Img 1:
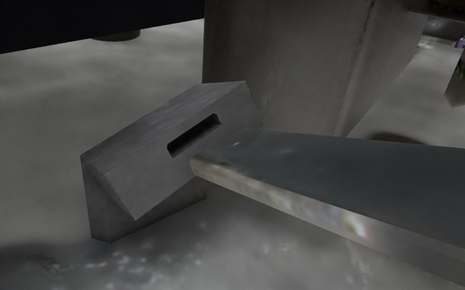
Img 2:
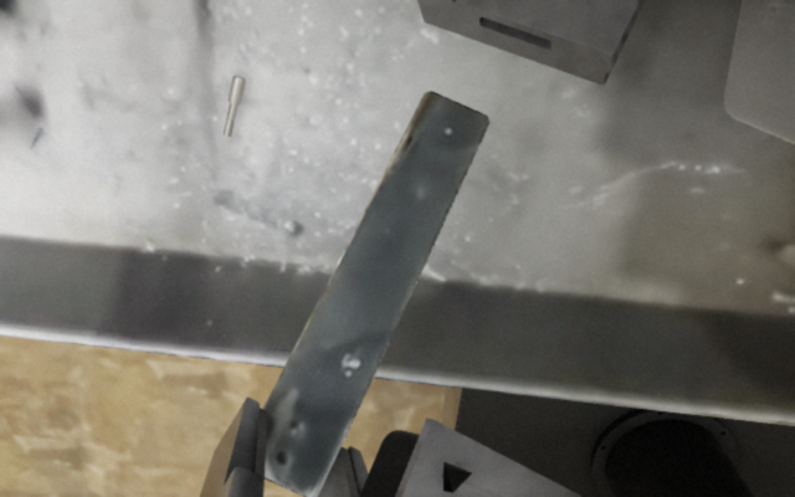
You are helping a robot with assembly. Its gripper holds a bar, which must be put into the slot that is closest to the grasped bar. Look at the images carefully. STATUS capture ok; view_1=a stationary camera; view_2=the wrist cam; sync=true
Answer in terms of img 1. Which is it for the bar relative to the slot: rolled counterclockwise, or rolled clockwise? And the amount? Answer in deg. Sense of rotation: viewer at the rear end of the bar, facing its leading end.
clockwise, 7°

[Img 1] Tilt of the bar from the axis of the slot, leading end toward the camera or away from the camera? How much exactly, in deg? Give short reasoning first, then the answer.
If it were straight, the bar would be seen about 31° from end-on
It's seen about 31° from end-on
Its rear end leans 31 - 31 = 0°
So: 0°

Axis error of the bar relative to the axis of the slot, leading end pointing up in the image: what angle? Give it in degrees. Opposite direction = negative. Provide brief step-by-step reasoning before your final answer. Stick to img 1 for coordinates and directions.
Leading end at [218, 149]
50 mm back along its center line: [345, 176]
If it were straight, that would be at [343, 180]
The difference has a component of 4.5 px up in the image
At about 5.02 px/mm, that's 4.5 / 5.02 = 0.9 mm
Its rear end leans asin(0.9 / 50) = 1° that way, so its leading end points down in the image
So: -1

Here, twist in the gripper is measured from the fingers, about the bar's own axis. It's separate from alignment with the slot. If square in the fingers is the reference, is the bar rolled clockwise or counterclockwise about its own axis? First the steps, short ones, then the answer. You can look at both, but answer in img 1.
Across its leading end, its midline runs from [215, 142] to [220, 156]
Square in the fingers, that would run from [218, 141] to [218, 157]
So it's rolled about 24° counterclockwise
So: counterclockwise

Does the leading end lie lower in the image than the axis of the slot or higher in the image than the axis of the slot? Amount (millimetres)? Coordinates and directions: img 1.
lower, 3.3 mm

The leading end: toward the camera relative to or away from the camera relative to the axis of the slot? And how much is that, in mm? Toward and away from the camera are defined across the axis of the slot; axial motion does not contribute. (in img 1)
toward, 5.2 mm
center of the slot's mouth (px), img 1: [194, 134]
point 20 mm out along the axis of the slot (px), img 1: [220, 139]
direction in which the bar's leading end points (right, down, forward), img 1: [-0.54, -0.10, 0.84]
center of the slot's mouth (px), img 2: [514, 33]
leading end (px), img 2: [458, 103]
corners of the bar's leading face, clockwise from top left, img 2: [426, 87], [491, 114], [490, 119], [427, 93]
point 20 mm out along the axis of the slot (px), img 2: [487, 88]
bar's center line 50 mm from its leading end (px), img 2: [391, 245]
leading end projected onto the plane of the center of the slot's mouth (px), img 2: [497, 25]
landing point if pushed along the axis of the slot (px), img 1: [180, 140]
